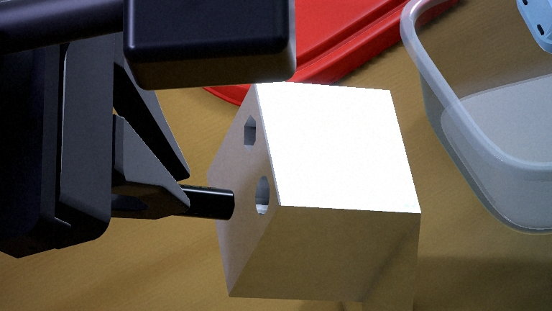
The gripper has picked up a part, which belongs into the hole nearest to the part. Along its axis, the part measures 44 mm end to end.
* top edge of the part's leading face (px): (234, 190)
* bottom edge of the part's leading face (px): (232, 220)
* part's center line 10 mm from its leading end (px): (204, 202)
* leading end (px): (233, 205)
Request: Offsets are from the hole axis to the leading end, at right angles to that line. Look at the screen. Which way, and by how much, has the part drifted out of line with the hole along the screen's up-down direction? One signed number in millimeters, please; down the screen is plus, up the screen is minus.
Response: +3.8 mm
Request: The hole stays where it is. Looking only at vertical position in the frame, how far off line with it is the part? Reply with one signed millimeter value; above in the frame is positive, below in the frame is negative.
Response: -3.8 mm
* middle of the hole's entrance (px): (262, 195)
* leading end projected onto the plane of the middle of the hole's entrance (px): (261, 207)
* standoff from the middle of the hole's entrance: 9.9 mm
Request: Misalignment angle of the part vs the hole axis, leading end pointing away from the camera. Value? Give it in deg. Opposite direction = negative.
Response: 0
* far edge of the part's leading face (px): (228, 205)
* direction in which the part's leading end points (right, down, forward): [0.93, 0.10, 0.35]
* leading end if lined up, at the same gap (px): (234, 193)
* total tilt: 2 deg
